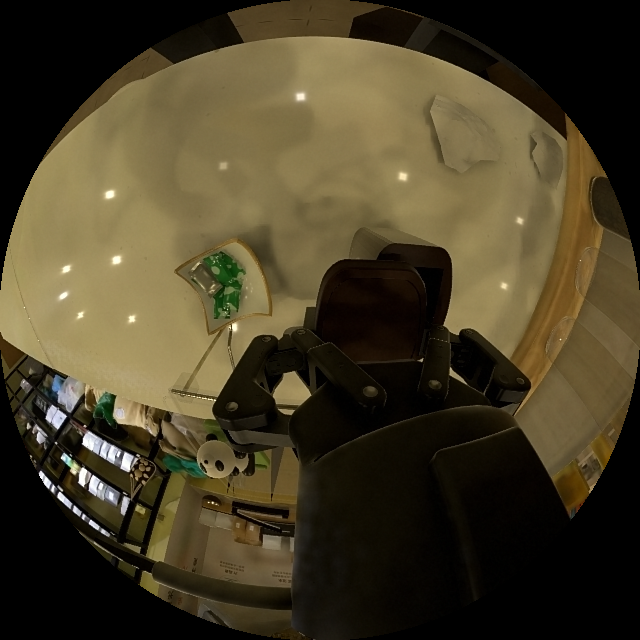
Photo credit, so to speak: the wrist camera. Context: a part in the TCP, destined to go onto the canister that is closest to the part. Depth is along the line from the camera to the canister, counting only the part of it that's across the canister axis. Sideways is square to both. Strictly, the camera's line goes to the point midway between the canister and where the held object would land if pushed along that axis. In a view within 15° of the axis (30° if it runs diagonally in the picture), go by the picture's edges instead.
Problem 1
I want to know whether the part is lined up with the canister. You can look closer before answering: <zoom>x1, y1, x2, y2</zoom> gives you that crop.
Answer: <zoom>240, 150, 510, 420</zoom>
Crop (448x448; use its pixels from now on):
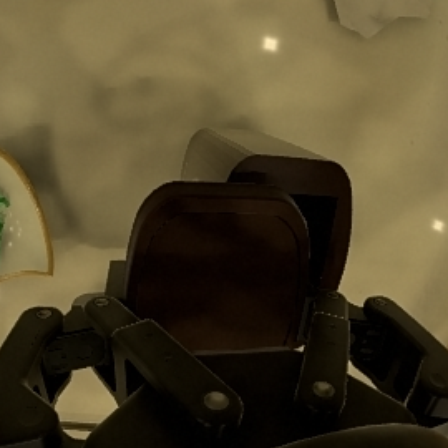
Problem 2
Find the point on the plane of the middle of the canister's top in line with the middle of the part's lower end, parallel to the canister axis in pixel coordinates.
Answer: x=208, y=292
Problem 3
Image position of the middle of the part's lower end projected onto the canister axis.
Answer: x=288, y=277
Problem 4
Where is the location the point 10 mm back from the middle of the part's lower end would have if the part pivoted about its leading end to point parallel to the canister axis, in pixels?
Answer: x=217, y=318
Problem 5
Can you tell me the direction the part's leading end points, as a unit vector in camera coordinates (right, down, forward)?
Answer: [0.01, -0.49, 0.87]
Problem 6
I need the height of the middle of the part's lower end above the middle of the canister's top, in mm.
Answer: 9 mm
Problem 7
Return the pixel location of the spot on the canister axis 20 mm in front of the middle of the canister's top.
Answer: x=298, y=291
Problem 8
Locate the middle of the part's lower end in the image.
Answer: x=212, y=303
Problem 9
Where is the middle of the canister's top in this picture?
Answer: x=281, y=266
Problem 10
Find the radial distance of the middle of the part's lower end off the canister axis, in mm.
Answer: 33 mm
